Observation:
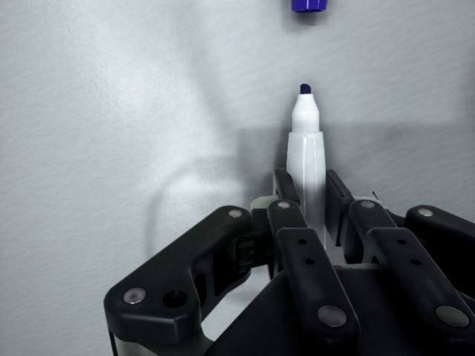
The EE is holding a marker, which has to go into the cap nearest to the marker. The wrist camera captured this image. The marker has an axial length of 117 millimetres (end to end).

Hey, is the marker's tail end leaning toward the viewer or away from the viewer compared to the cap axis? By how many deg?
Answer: toward, 10 degrees

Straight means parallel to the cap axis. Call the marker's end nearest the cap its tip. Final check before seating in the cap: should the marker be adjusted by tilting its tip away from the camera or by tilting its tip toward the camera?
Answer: It should be adjusted by tilting its tip 10° toward the camera.

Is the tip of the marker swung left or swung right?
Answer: It's swung left.

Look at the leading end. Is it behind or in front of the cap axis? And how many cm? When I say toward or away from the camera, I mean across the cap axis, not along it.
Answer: Hard to tell from this view: somewhere between 1.6 cm in front and 0.3 cm behind. I'd look again from closer, or from another side.
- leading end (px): [304, 83]
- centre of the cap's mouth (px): [308, 11]
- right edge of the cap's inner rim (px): [323, 10]
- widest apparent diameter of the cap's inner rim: 30 px
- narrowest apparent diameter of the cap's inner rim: 3 px
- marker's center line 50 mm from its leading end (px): [304, 192]
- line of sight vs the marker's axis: 85 degrees
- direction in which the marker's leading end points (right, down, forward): [-0.04, -0.98, -0.17]
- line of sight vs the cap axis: 85 degrees
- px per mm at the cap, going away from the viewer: 0.2
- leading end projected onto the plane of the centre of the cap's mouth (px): [308, 10]
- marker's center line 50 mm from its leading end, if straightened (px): [299, 187]
